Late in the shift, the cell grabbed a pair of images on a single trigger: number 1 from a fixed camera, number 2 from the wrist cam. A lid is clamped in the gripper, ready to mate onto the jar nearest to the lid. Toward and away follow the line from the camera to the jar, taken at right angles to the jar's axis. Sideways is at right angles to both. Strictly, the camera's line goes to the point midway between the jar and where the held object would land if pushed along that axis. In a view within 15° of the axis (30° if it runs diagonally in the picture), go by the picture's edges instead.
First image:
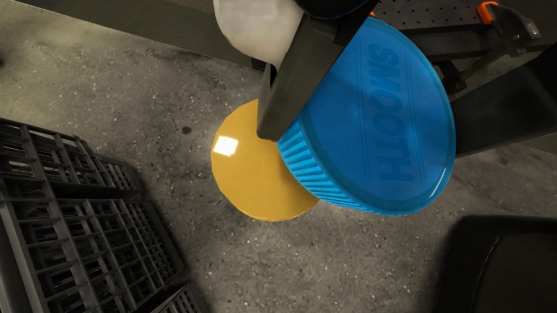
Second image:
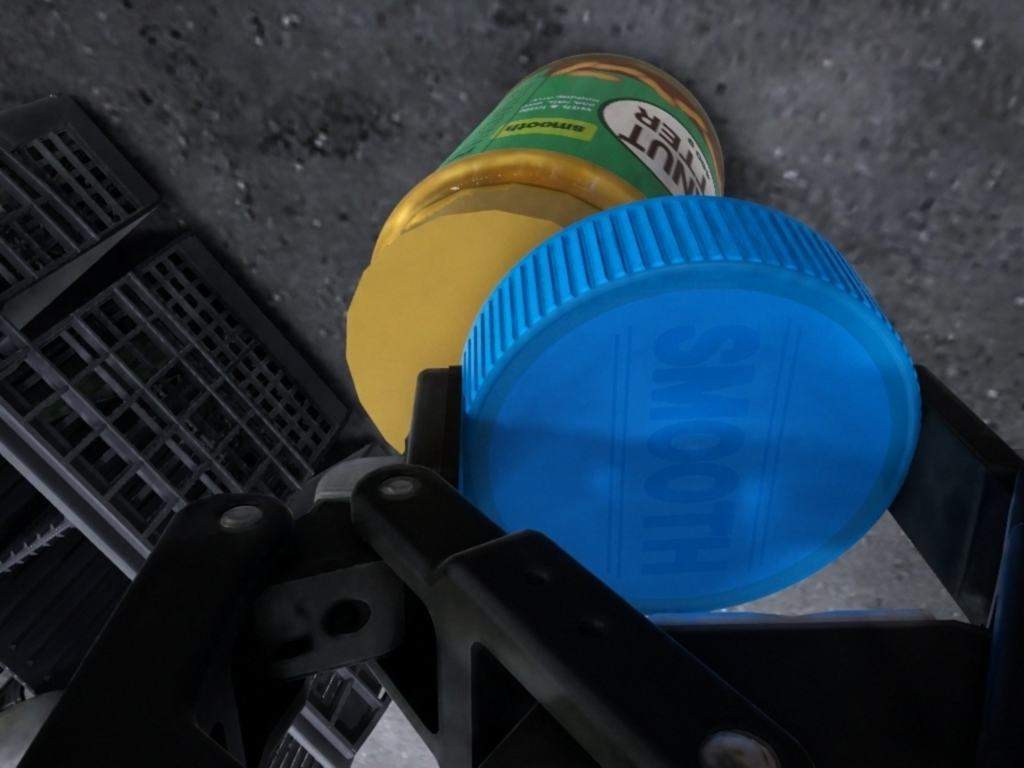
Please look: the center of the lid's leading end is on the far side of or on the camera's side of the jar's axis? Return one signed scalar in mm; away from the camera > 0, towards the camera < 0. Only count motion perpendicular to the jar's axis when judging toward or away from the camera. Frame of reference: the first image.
25
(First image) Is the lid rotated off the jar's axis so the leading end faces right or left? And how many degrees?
Left, 16°
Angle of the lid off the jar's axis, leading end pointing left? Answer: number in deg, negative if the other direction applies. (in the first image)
16
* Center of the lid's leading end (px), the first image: (347, 126)
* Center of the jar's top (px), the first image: (275, 151)
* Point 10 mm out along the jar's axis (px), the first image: (275, 145)
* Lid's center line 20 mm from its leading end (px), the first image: (387, 107)
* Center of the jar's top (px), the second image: (503, 371)
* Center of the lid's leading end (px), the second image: (666, 386)
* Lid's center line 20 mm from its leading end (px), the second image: (687, 461)
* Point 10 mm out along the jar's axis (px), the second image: (490, 397)
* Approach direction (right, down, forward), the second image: [0.24, -0.50, 0.83]
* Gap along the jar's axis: 14 mm
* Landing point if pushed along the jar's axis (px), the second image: (674, 347)
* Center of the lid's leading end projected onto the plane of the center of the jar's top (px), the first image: (335, 137)
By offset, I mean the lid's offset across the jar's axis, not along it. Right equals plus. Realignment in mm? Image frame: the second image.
-29 mm
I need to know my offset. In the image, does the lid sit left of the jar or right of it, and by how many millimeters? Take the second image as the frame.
Right of it, 29 mm
